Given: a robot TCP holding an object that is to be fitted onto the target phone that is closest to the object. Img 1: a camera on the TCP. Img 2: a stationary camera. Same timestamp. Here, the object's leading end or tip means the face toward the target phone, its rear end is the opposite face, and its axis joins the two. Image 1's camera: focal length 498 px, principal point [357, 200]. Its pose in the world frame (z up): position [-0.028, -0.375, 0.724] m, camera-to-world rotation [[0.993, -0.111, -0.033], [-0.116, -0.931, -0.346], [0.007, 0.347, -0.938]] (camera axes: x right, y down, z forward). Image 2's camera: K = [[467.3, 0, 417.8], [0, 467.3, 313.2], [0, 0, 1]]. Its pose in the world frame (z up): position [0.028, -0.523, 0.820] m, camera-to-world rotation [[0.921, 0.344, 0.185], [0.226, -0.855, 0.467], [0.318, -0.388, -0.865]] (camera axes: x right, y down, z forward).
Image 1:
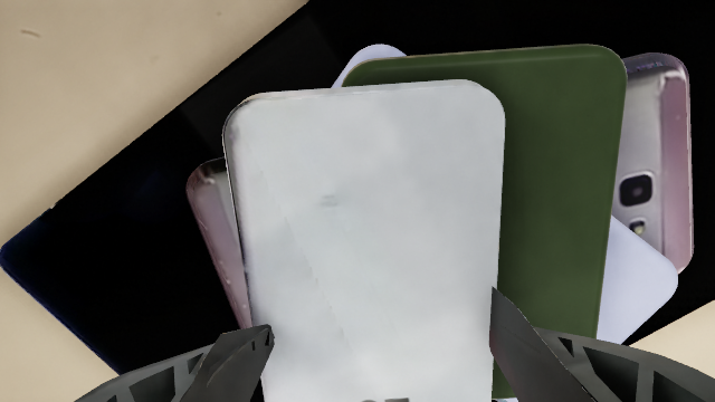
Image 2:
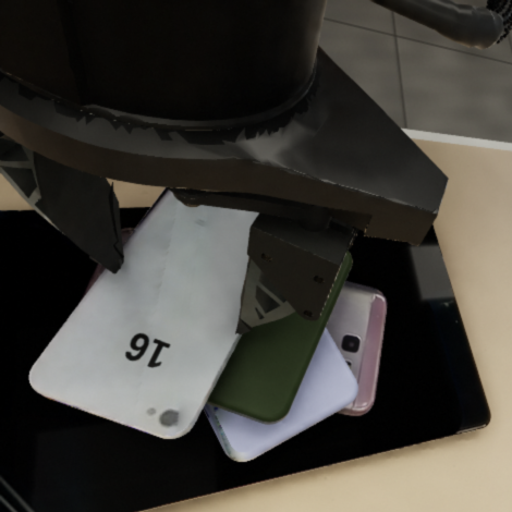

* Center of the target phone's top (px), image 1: [481, 252]
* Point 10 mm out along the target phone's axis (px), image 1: [491, 271]
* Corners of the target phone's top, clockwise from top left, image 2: [236, 198], [357, 251], [281, 425], [127, 369]
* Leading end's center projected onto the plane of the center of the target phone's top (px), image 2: [183, 300]
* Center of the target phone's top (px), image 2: [257, 302]
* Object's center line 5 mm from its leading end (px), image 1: [373, 318]
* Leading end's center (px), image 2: [182, 297]
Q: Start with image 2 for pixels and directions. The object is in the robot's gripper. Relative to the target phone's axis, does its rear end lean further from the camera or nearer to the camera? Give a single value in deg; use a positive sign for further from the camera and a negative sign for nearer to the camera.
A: -1
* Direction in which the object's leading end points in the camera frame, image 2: [-0.32, 0.37, 0.87]
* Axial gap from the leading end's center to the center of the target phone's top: 3 mm
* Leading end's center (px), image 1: [372, 307]
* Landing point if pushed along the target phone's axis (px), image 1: [372, 300]
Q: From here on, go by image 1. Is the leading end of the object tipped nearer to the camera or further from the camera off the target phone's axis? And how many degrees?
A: 1° nearer
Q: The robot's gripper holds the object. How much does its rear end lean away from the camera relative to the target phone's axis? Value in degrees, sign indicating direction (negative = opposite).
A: 1
